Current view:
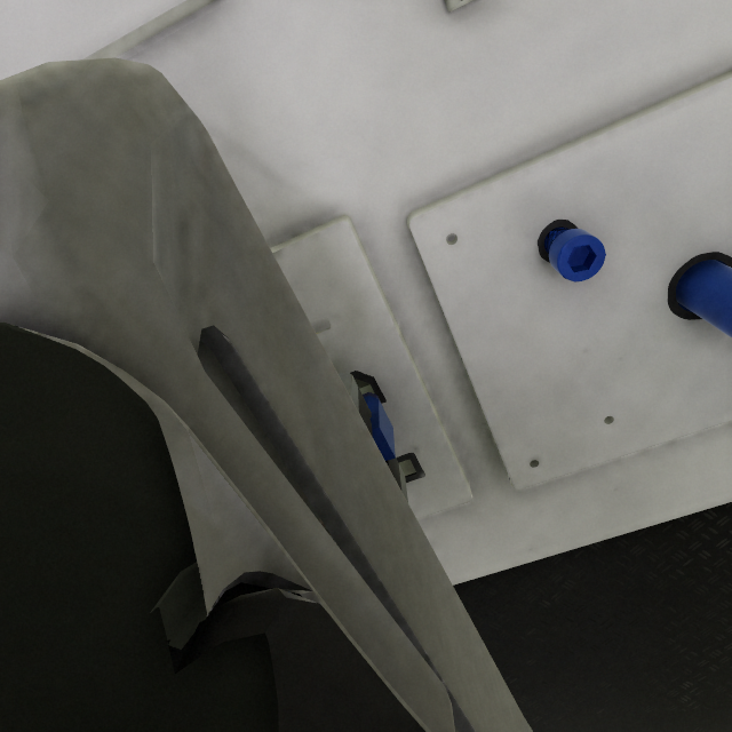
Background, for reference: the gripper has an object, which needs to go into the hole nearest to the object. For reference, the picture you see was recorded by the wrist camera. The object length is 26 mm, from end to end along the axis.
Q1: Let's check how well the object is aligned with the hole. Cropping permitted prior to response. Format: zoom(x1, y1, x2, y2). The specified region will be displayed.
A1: zoom(280, 340, 410, 470)
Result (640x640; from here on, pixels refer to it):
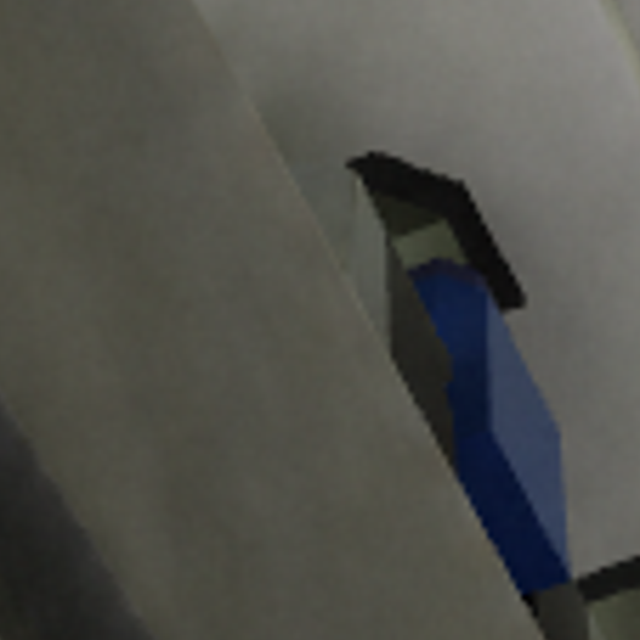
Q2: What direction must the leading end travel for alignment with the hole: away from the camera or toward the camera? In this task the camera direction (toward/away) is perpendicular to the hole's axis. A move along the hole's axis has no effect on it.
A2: toward
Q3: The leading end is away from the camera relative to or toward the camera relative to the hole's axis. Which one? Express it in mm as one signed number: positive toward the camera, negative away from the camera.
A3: -1.8
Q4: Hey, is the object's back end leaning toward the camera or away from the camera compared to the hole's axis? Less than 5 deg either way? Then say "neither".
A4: neither
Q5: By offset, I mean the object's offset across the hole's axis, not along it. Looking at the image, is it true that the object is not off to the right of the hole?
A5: No
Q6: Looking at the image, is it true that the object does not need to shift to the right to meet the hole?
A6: Yes
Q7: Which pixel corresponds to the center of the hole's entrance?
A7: (329, 277)
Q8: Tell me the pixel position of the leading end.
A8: (378, 334)
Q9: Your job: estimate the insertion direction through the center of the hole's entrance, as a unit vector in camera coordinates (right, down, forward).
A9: [0.00, -0.46, 0.89]
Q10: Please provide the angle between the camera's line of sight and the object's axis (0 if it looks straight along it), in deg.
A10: 32 deg
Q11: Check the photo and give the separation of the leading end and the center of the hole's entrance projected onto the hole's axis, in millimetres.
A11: 4.4 mm
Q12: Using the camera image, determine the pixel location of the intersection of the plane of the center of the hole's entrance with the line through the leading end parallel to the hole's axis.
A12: (379, 301)
